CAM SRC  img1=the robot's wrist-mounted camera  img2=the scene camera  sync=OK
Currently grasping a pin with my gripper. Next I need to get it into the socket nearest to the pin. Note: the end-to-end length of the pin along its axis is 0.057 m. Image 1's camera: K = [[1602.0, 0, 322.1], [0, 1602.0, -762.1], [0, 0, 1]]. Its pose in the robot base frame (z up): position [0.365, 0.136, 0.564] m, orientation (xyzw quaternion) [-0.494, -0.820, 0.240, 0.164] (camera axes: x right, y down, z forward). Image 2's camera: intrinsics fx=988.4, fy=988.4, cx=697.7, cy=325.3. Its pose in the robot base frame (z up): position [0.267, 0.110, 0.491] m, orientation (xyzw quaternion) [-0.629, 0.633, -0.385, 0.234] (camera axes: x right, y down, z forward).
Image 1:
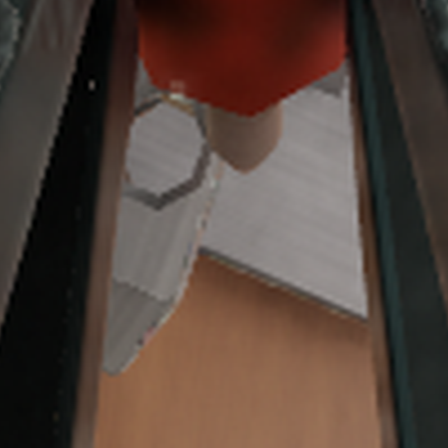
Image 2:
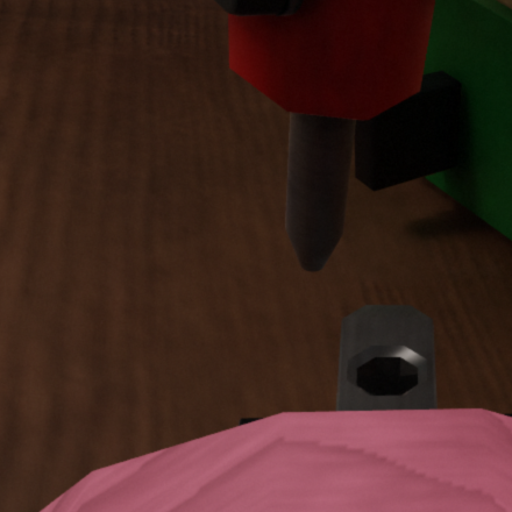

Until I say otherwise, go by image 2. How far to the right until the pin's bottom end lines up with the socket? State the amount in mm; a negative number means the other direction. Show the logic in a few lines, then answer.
Lower end at (311, 264), socket at (387, 370)
Gap along the axis ≈ 15.4 mm
Pushed straight in, it lands at (317, 373)
Its miss has a component of 69.9 px to the left
Scale that way ≈ 9.06 px/mm
Offset = 69.9 / 9.06 = 7.7 mm
=> 7.7

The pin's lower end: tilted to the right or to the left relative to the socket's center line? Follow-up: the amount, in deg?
5 degrees left

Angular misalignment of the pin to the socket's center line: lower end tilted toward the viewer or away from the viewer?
Away
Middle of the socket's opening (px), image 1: (158, 141)
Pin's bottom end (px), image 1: (245, 156)
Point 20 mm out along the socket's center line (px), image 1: (143, 117)
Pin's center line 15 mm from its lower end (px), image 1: (243, 70)
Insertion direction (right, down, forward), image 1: [-0.03, 0.56, 0.83]
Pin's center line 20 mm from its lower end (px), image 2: (322, 124)
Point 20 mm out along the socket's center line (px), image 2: (387, 227)
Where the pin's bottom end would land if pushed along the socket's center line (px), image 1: (246, 171)

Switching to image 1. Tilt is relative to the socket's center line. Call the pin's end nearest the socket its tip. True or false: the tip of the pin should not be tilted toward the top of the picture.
False

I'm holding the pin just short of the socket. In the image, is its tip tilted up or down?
Down

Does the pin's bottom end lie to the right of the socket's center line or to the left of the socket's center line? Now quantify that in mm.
7.4 mm right

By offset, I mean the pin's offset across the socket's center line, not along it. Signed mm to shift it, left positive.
7.4 mm
